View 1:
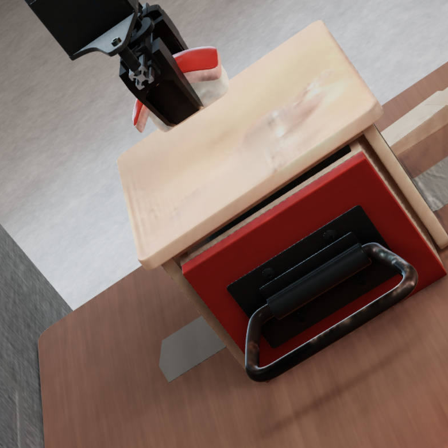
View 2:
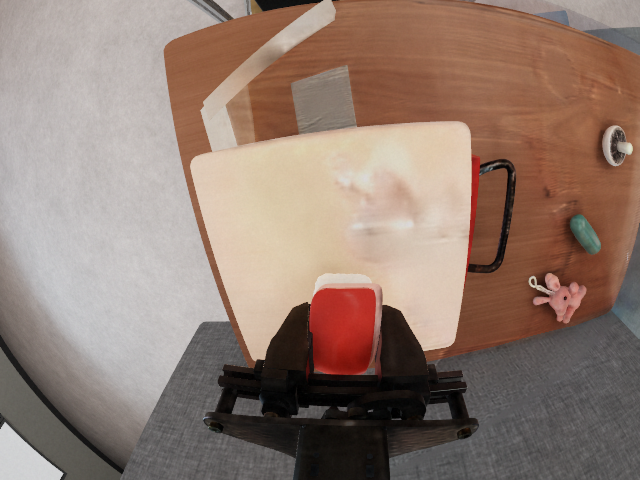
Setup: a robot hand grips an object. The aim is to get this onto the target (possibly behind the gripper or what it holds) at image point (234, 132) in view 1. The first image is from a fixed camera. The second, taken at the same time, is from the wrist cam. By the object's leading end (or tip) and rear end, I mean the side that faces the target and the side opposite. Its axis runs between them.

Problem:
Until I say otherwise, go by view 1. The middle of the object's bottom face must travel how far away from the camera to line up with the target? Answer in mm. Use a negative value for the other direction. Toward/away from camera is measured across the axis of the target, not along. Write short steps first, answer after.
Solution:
View 1: leading end at (196, 105), target at (234, 132)
View 2: leading end at (343, 310), target at (343, 269)
Let g be the gap along the axis, d the offset away from view 1's camera, and s the offset to the right in view 1
s ≈ -8.8 mm
In view 1 it looks 25.6 mm out along the axis: 0.92 g + 0.38 d = 25.6
In view 2 it looks -1.0 mm across the axis (right is positive): -0.99 d - 0.16 s = -1.0
Solving: g = 26.8 mm, d = 2.4 mm
So: -2.4

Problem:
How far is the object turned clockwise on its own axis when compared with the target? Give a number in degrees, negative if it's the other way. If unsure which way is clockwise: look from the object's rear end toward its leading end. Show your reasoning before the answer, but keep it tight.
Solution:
Across its leading end, its midline runs from (162, 127) to (230, 83)
Matched to the target, that would run from (163, 129) to (229, 81)
So it's rolled about 7° clockwise
So: 7

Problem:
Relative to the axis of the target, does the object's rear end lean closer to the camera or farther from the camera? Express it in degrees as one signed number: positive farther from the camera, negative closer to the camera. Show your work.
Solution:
If it were straight, the object would be seen about 69° from end-on
It's seen about 71° from end-on
Its rear end leans 71 - 69 = 2° farther from the camera, so its leading end points closer to the camera
So: 2

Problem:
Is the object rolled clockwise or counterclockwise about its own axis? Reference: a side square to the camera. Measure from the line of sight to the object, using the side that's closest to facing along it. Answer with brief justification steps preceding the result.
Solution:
Across its leading end, its midline runs from (162, 127) to (230, 83)
Square to the camera, that would run from (163, 130) to (228, 80)
So it's rolled about 13° clockwise
So: Clockwise
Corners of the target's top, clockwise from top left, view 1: (114, 157), (319, 16), (379, 102), (138, 264)
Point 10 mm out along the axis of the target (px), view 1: (225, 119)
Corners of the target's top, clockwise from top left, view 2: (186, 158), (471, 121), (454, 346), (253, 363)
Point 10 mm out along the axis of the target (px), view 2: (343, 278)
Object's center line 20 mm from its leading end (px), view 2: (342, 337)
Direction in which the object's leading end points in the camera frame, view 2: [0.08, -0.43, 0.90]
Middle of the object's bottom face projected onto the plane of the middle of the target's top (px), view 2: (342, 282)
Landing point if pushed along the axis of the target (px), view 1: (221, 140)

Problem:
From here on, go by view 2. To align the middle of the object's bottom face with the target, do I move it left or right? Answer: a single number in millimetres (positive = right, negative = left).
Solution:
1.0

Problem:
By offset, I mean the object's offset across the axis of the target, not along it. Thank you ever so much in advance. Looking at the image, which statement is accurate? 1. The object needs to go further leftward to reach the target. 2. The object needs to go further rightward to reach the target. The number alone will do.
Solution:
2
